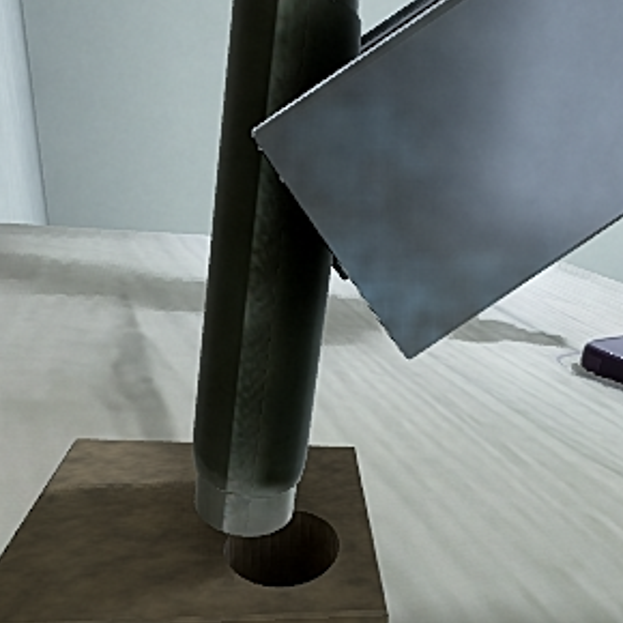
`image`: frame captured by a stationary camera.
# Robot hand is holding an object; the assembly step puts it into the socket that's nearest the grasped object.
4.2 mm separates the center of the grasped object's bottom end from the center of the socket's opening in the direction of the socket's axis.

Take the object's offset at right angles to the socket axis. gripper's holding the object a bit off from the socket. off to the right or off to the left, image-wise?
to the left
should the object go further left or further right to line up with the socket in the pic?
further right
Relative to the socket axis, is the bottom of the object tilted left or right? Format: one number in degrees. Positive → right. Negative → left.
-6
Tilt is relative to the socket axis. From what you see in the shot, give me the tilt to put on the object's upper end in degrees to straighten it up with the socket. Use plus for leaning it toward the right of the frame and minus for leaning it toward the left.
-6°
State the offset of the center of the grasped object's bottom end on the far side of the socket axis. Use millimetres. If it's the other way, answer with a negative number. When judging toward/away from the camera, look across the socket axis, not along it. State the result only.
3
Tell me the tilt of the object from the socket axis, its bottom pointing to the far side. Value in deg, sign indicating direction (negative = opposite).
0
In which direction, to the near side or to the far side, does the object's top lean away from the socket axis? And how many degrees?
0°
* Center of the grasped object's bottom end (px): (245, 506)
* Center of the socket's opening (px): (283, 545)
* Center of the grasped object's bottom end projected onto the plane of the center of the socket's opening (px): (245, 535)
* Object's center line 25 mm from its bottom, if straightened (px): (243, 302)
